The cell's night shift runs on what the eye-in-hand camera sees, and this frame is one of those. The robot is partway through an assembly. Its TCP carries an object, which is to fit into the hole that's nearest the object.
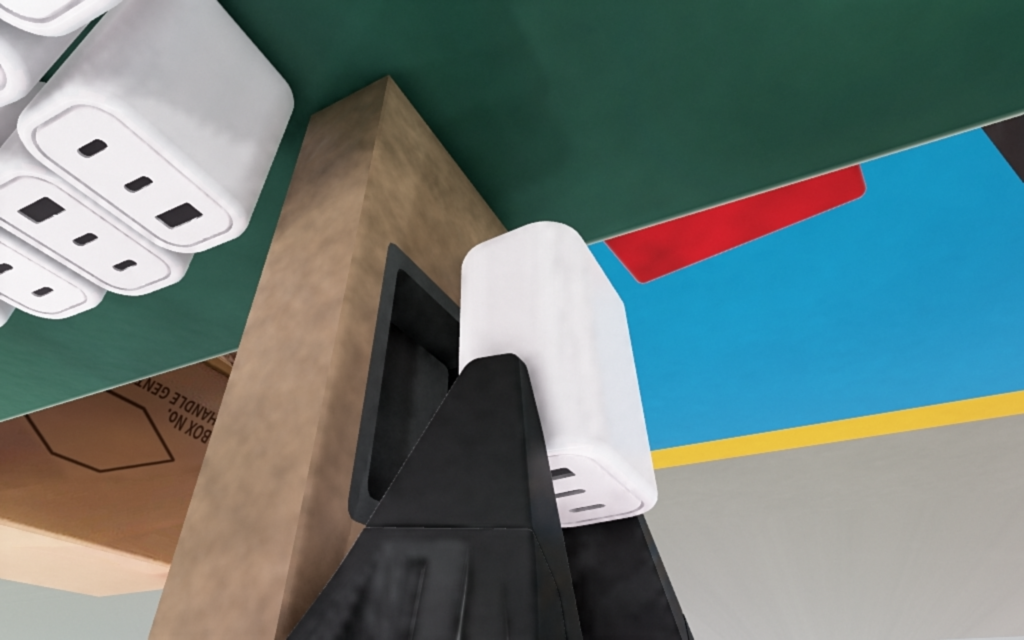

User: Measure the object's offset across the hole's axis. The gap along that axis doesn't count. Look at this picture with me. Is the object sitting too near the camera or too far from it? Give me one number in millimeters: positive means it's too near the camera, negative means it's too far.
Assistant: +2 mm
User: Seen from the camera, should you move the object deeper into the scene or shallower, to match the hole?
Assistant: Deeper
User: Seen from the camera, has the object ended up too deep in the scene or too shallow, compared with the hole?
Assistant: Too shallow
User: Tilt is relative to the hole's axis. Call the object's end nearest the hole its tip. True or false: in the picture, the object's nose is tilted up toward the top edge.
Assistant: False
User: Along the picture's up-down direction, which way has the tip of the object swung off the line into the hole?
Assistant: Downward
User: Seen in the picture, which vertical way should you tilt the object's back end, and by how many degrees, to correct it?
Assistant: Down, 2°
